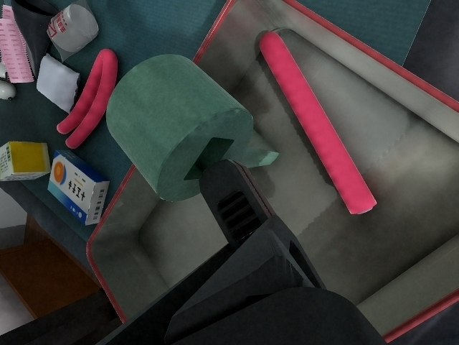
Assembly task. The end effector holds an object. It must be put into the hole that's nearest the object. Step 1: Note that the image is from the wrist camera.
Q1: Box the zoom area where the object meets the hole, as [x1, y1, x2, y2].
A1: [140, 100, 290, 250]
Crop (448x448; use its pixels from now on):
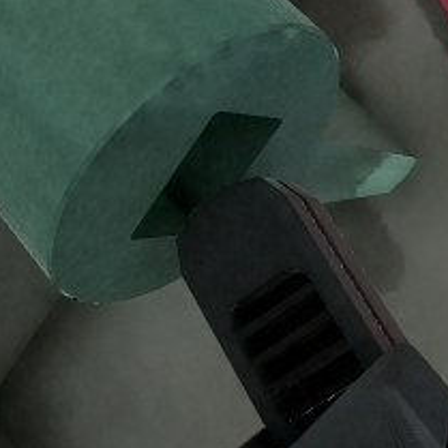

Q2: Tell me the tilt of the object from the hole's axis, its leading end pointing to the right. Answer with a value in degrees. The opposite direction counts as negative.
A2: 12

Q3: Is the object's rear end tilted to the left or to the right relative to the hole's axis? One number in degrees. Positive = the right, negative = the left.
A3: -12

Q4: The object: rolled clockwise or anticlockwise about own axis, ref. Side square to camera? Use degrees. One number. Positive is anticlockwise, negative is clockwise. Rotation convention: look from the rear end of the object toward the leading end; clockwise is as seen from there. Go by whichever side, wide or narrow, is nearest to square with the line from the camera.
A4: 22

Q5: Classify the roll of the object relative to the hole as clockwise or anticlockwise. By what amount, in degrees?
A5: Clockwise, 8 degrees

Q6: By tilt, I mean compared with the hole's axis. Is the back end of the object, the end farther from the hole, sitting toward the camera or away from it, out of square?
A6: Away from it

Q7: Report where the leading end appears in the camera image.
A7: [230, 199]

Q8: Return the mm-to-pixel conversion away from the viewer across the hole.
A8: 2.7

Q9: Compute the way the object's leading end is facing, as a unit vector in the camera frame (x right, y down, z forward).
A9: [-0.50, -0.83, 0.27]

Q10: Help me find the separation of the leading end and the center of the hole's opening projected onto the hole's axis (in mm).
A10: 5.2 mm

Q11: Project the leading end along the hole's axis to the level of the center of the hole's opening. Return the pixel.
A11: [209, 177]
